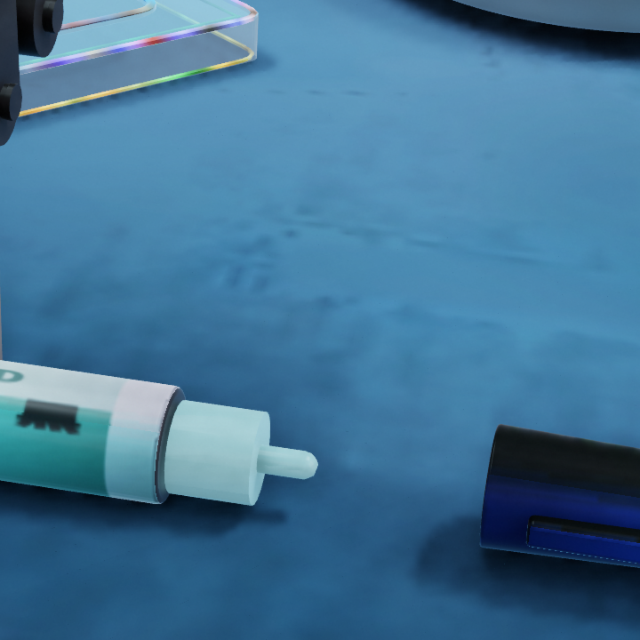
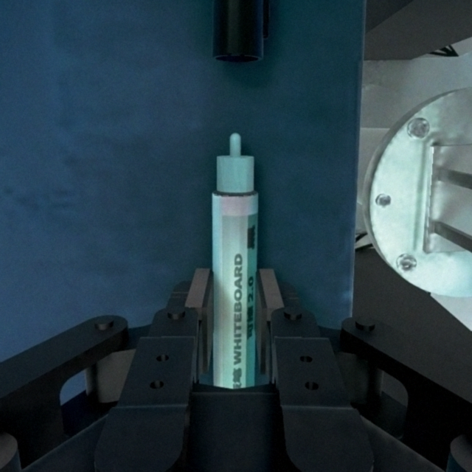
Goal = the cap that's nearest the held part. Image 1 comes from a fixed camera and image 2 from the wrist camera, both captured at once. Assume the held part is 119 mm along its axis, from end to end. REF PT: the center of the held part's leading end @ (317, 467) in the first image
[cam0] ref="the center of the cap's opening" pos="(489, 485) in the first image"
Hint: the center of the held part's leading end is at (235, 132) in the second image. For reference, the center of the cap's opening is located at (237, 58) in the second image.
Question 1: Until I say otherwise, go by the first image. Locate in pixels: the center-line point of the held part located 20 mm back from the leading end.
(170, 445)
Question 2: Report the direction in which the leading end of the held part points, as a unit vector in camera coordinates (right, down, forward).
[0.99, 0.14, -0.09]
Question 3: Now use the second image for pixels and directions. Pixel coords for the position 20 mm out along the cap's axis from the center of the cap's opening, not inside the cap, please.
(236, 123)
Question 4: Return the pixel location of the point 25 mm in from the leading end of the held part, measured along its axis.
(235, 206)
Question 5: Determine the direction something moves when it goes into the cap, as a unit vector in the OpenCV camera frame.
[0.01, -0.97, -0.25]
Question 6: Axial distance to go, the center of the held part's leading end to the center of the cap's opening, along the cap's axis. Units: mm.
22.9 mm
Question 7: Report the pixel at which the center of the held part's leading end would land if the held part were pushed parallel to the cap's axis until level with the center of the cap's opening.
(236, 59)
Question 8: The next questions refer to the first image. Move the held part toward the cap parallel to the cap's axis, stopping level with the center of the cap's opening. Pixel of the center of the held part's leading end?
(488, 493)
